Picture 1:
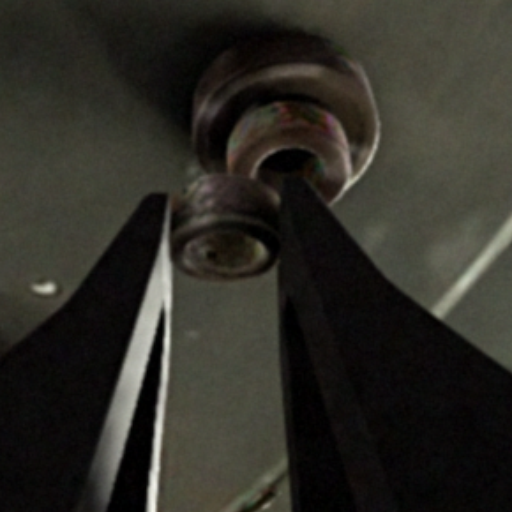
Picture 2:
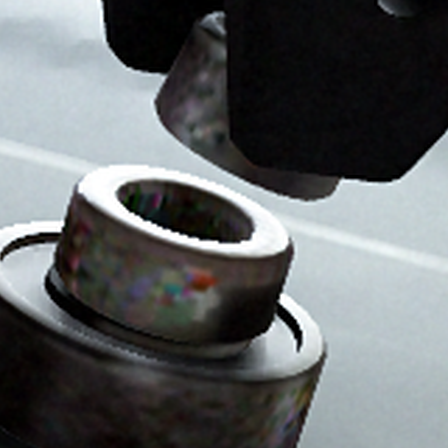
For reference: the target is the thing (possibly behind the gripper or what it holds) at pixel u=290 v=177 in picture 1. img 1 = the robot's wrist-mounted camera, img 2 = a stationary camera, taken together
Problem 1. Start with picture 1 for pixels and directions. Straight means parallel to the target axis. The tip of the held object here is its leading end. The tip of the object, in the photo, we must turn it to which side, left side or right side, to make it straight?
left

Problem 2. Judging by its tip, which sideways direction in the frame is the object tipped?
Right

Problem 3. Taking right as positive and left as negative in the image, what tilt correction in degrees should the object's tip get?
-1.9°

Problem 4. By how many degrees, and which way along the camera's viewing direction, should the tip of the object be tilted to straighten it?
11.4° away from the camera

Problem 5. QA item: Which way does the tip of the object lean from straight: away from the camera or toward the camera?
The tip leans 11.4° toward the camera.

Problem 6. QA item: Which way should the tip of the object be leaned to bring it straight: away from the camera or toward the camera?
The tip should be leaned 11.4° away from the camera.

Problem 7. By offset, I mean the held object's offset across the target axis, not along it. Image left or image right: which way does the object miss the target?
Image left

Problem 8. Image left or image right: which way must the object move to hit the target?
Image right

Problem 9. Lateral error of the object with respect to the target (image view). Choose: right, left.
Left

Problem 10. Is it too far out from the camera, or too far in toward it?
Too far in toward the camera, 3.9 mm.

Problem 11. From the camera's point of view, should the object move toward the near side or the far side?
Toward the far side.
